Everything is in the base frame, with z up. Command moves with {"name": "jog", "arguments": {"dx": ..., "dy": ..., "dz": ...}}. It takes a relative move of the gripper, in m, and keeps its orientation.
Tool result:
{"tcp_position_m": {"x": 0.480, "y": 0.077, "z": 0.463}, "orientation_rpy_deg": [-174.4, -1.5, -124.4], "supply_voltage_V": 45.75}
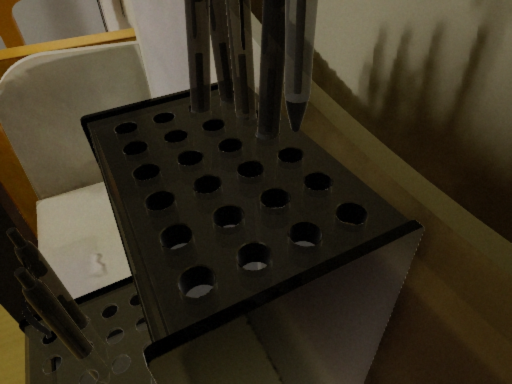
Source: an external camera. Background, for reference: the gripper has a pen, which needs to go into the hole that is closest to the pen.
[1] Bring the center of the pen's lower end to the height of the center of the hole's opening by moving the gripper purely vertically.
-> {"name": "jog", "arguments": {"dx": 0.000, "dy": 0.000, "dz": -0.008}}
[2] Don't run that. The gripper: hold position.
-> {"name": "jog", "arguments": {"dx": 0.000, "dy": 0.000, "dz": 0.000}}
